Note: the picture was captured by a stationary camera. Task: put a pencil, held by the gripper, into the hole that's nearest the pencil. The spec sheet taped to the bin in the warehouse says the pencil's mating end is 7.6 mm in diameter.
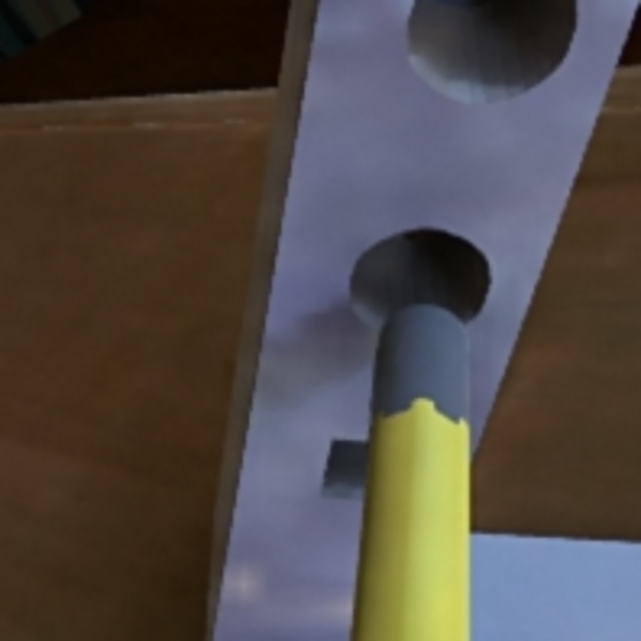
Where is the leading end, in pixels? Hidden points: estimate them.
(422, 339)
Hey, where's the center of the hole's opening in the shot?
(419, 286)
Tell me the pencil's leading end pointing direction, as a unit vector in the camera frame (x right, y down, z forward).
[0.17, -0.64, 0.75]
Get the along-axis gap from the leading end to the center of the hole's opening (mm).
7.5
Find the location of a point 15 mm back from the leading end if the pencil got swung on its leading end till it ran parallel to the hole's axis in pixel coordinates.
(433, 473)
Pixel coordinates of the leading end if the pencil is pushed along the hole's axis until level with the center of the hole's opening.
(418, 281)
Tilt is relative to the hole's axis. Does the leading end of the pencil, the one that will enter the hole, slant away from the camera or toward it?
away
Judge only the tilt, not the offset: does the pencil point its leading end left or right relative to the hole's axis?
Right
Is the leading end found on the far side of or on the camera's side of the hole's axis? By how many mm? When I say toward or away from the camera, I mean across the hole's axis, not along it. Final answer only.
0.5 mm to the camera's side
